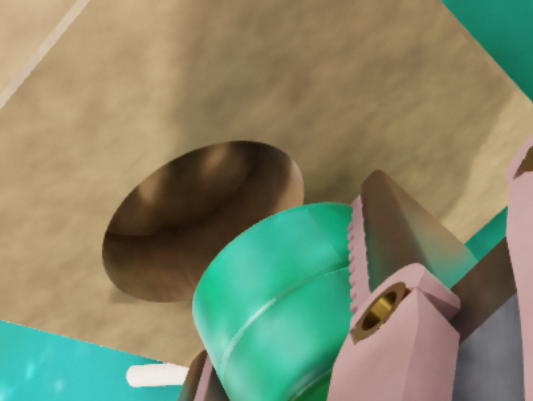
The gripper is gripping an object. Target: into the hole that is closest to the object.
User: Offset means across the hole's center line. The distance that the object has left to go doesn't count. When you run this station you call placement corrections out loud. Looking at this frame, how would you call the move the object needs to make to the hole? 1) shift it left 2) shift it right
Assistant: 1
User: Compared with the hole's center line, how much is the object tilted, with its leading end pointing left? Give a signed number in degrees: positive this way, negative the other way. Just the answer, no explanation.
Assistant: -1
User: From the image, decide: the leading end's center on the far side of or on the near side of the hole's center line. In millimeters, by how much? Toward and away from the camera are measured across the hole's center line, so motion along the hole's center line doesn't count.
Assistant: Far side, 6.3 mm
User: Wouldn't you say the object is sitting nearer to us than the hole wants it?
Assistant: No
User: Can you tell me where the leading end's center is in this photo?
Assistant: (284,273)
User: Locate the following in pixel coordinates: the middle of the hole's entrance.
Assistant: (206,227)
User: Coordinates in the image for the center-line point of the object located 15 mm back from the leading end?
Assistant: (327,348)
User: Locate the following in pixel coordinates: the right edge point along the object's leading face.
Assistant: (373,223)
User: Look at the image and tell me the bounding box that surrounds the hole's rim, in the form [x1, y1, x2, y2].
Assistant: [101, 140, 303, 302]
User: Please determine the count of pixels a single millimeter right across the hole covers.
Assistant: 6.5
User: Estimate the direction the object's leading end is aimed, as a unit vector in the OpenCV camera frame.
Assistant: [-0.43, -0.74, 0.52]
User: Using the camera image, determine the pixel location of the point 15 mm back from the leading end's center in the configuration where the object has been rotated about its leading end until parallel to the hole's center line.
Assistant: (329,347)
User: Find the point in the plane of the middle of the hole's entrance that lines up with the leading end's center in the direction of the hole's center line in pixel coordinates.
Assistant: (256,227)
